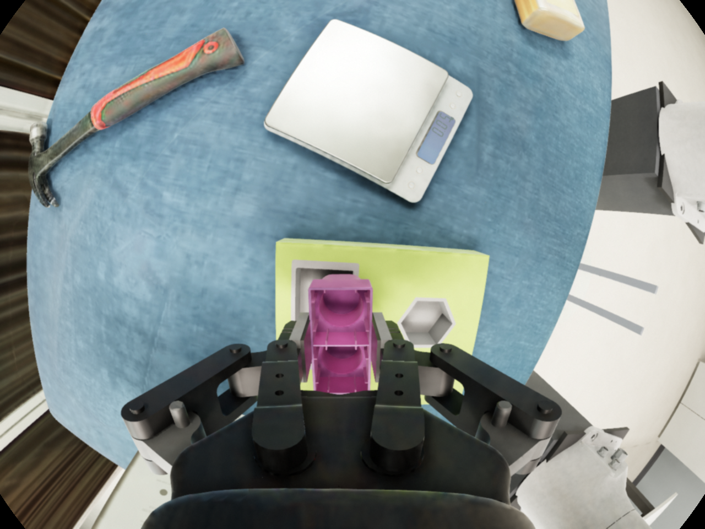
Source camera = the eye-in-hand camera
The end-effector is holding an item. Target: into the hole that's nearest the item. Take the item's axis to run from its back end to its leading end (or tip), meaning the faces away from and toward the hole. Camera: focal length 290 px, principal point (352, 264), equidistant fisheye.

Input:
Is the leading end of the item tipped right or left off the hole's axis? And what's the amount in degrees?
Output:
0°
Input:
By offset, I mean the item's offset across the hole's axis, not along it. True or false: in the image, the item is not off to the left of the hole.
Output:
True
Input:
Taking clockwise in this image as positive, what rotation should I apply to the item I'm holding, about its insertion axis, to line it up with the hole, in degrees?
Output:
+4°
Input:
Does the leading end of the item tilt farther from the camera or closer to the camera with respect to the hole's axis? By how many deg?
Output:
0°
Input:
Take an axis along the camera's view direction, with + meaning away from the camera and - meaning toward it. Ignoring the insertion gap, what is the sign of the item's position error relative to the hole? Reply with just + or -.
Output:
-
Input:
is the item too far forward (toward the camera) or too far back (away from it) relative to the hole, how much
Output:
too far forward, 4 mm
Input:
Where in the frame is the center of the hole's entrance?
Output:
(323, 319)
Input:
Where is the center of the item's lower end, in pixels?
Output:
(341, 319)
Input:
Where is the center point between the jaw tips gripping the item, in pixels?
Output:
(341, 333)
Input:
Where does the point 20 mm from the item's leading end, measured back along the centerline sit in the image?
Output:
(341, 332)
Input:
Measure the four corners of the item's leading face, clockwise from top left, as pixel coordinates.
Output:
(318, 274), (364, 273), (363, 360), (321, 360)
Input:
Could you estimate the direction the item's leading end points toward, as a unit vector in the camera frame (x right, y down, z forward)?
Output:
[-0.03, -0.17, 0.98]
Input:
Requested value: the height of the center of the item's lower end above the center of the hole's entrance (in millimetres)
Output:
7
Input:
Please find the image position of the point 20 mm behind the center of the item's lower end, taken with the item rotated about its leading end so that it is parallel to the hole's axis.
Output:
(341, 332)
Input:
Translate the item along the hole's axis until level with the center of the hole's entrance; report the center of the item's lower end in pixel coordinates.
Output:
(341, 315)
